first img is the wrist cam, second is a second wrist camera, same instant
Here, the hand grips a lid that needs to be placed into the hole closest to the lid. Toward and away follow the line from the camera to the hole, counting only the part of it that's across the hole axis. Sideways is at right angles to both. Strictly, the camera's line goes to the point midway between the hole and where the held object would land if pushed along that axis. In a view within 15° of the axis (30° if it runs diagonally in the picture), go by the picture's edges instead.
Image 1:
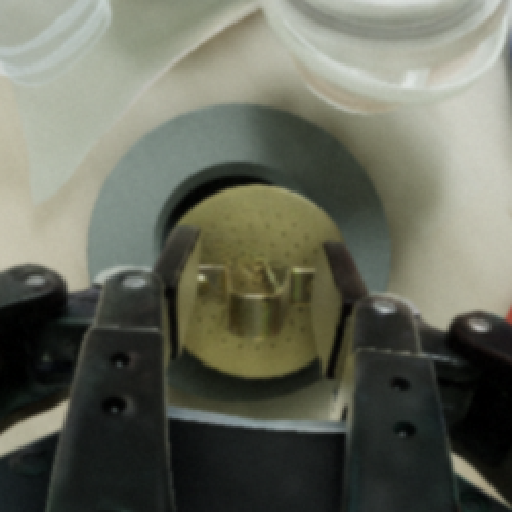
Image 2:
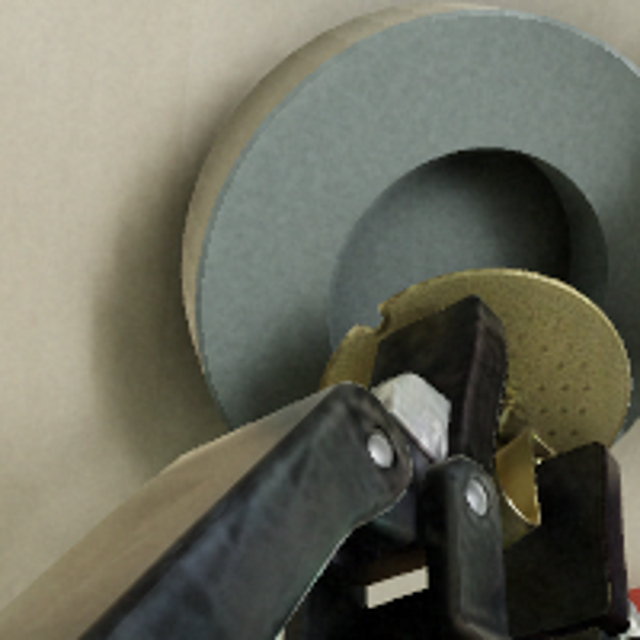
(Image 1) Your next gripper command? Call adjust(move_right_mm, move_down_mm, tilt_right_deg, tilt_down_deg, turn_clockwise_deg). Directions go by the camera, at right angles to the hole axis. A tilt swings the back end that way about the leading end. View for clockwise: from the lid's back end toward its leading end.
adjust(-4.9, -14.6, 2, -14, 0)
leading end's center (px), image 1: [256, 284]
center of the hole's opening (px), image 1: [239, 245]
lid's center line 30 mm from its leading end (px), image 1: [258, 306]
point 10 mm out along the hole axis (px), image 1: [240, 240]
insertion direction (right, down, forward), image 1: [-0.07, 0.33, 0.94]
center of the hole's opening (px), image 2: [474, 302]
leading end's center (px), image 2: [473, 407]
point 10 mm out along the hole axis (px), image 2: [494, 319]
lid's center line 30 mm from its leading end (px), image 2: [508, 517]
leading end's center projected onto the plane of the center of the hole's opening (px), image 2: [439, 369]
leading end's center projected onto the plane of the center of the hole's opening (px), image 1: [253, 288]

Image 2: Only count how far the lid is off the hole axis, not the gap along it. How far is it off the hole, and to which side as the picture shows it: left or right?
14 mm to the left

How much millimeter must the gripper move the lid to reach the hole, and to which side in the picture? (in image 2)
14 mm to the right

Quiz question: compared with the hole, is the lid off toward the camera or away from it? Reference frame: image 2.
Away from it

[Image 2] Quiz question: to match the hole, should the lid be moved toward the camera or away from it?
Toward it
